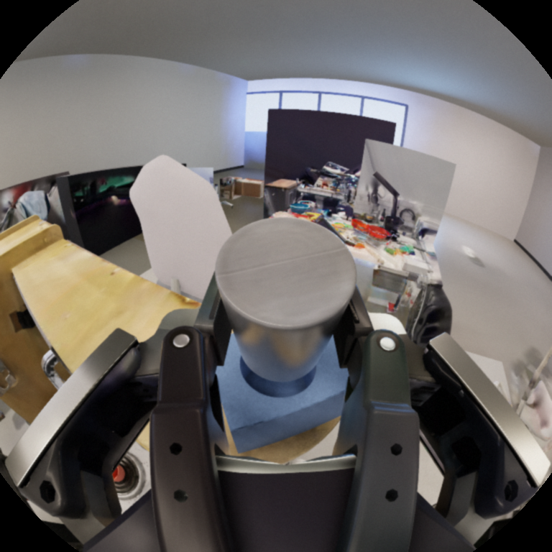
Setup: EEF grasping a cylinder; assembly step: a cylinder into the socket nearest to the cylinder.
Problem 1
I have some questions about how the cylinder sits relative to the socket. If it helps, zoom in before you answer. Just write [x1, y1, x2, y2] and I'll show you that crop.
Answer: [120, 200, 370, 450]
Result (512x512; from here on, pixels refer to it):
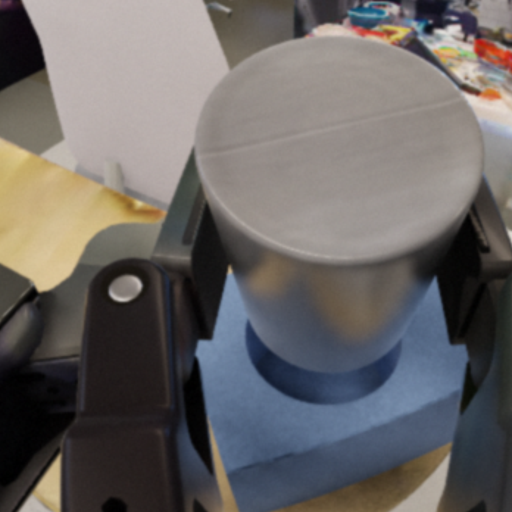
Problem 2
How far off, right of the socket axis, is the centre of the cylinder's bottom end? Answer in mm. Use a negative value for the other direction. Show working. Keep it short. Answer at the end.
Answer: Lower end at [329, 289], socket at [323, 334]
Gap along the axis ≈ 20.2 mm
Pushed straight in, it lands at [323, 334]
Its miss has a component of 0.1 px left
Scale that way ≈ 3.53 px/mm
Offset = 0.1 / 3.53 = 0.0 mm
Final answer: 0.0
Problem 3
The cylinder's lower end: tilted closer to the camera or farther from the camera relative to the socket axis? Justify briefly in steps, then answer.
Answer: If it were straight, the cylinder would be seen about 40° from end-on
It's seen about 22° from end-on
Its tail end leans 40 - 22 = 18° closer to the camera, so its lower end points farther from the camera
Final answer: farther
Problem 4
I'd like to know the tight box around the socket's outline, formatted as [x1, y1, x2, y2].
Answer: [245, 276, 401, 404]
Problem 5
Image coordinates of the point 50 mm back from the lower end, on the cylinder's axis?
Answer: [340, 175]
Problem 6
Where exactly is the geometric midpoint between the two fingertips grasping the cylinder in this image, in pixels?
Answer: [334, 166]
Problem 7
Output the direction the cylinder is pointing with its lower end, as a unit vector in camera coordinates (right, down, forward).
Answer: [-0.02, 0.61, 0.79]
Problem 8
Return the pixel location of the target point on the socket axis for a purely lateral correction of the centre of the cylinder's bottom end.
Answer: [329, 290]
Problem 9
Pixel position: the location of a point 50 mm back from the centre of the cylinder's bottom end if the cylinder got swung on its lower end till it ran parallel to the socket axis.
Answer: [349, 116]
